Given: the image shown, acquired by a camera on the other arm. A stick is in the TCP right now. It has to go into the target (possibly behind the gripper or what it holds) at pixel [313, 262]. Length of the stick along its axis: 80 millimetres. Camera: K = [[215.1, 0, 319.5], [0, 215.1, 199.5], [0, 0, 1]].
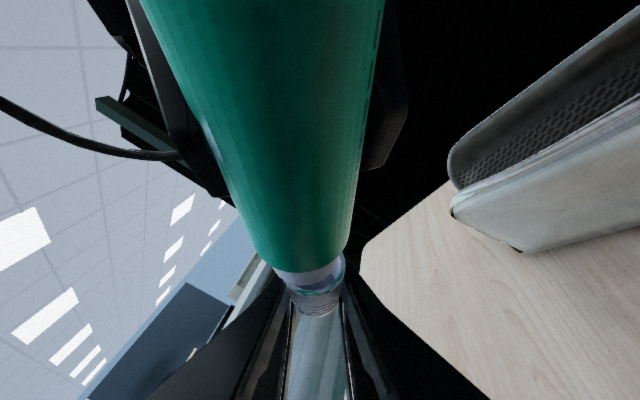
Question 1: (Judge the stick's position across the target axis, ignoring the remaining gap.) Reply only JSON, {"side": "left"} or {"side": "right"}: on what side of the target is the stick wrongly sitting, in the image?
{"side": "left"}
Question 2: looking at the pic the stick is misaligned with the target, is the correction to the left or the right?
to the right
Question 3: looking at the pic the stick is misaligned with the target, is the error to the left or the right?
to the left
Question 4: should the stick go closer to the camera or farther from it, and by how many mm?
farther from the camera, 6.2 mm
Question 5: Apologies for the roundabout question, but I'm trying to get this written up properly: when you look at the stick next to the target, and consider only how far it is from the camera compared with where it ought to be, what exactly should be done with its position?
Move it farther from the camera
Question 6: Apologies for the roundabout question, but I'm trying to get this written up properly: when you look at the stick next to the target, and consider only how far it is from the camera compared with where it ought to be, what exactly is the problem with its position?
It's too close to the camera
